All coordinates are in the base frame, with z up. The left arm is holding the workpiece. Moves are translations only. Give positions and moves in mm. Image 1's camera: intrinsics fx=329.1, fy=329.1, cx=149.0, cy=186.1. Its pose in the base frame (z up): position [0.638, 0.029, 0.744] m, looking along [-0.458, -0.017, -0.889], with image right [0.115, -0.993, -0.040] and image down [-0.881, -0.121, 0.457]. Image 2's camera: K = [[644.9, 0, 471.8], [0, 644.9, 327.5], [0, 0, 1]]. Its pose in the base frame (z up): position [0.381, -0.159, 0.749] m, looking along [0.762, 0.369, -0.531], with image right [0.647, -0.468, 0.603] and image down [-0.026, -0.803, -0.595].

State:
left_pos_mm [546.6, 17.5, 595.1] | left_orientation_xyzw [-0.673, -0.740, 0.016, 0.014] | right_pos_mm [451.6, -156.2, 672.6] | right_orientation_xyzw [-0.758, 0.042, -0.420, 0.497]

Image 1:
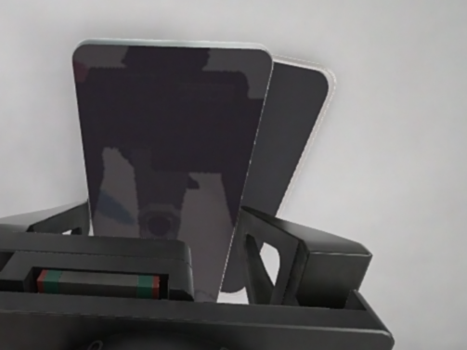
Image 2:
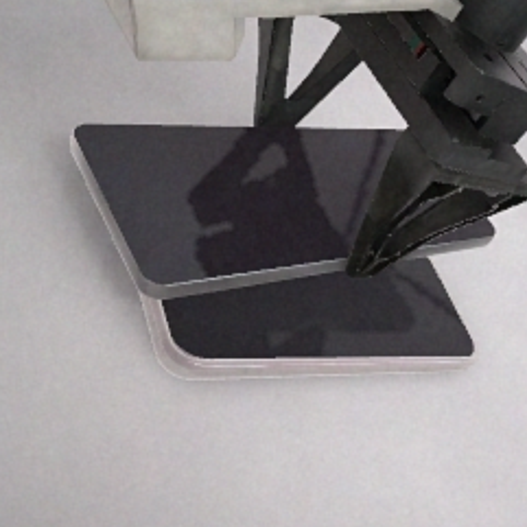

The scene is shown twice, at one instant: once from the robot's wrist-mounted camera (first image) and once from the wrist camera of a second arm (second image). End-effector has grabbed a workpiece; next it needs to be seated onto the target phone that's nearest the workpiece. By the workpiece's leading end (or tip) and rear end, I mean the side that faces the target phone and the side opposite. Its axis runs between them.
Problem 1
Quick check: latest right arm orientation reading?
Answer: [-0.758, 0.042, -0.420, 0.497]
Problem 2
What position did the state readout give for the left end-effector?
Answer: [546.6, 17.5, 595.1]
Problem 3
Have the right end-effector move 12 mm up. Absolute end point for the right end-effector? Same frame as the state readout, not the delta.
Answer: [451.6, -156.2, 684.6]
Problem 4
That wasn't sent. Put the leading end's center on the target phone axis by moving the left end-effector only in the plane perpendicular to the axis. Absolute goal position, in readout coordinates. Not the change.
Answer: [550.2, -15.7, 595.1]
